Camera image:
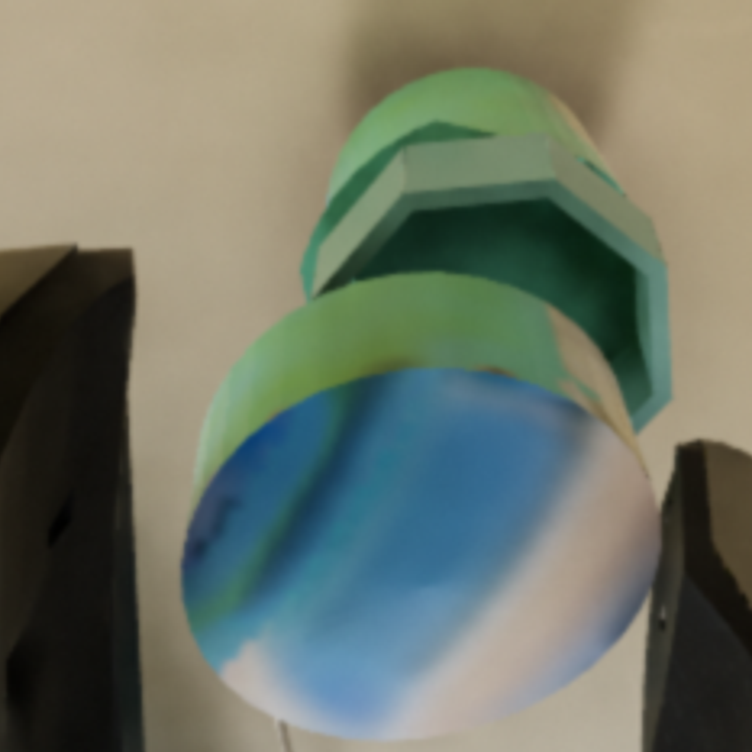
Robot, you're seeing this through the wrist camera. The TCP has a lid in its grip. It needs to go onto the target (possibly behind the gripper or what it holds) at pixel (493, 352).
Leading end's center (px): (409, 462)
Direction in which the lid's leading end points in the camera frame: [-0.01, -0.52, 0.86]
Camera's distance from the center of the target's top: 12.1 cm
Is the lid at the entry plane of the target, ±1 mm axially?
No
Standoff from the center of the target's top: 6.1 mm
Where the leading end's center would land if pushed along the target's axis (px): (410, 422)
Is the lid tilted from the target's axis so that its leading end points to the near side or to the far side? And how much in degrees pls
Near side, 4°
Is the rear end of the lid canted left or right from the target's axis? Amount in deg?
0°
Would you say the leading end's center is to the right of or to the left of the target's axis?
Left
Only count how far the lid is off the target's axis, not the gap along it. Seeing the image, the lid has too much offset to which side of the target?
The left
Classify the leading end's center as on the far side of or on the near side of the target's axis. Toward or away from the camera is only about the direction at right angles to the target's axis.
Far side
